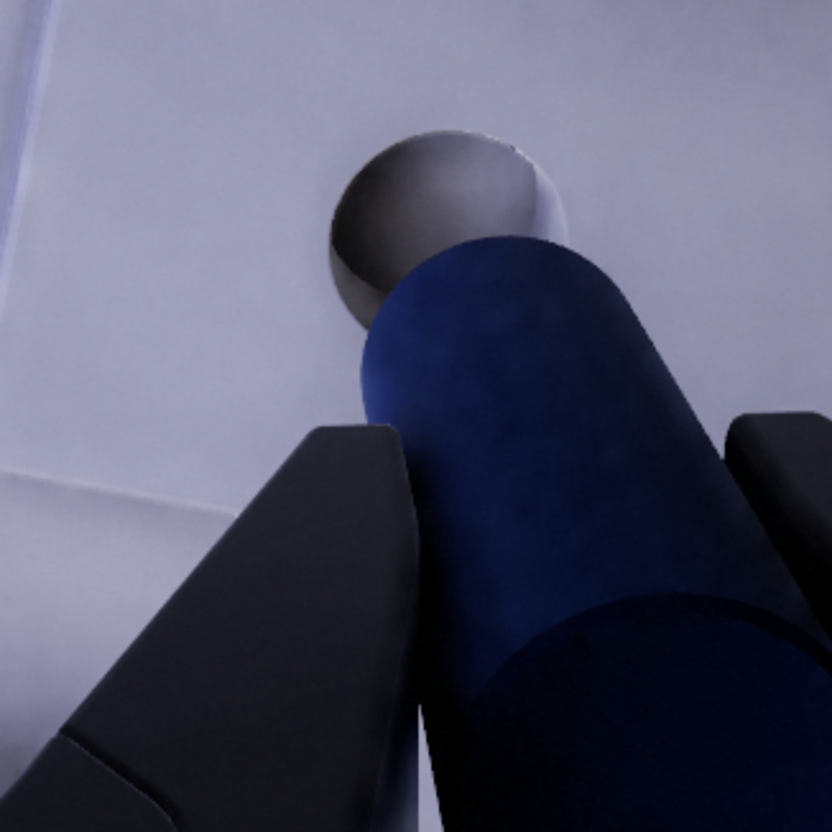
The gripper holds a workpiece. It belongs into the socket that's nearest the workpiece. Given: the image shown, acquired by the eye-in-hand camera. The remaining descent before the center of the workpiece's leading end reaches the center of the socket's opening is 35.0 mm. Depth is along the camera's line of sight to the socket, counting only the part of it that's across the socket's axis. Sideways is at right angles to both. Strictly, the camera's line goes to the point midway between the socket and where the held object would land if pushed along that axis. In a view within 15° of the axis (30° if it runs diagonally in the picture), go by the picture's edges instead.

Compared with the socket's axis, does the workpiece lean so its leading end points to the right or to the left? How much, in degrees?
0°
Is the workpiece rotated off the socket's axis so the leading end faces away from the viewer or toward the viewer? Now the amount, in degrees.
Away, 1°
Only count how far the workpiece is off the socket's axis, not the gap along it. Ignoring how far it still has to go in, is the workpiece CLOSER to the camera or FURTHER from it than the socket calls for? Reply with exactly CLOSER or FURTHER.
CLOSER
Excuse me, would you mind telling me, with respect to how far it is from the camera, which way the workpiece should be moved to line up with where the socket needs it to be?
Farther from the camera
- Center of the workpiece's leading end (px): [502, 370]
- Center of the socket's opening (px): [447, 246]
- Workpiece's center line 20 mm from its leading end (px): [551, 502]
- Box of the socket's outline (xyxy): [331, 132, 563, 356]
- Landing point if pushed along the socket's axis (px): [439, 209]
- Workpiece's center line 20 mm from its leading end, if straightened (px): [555, 506]
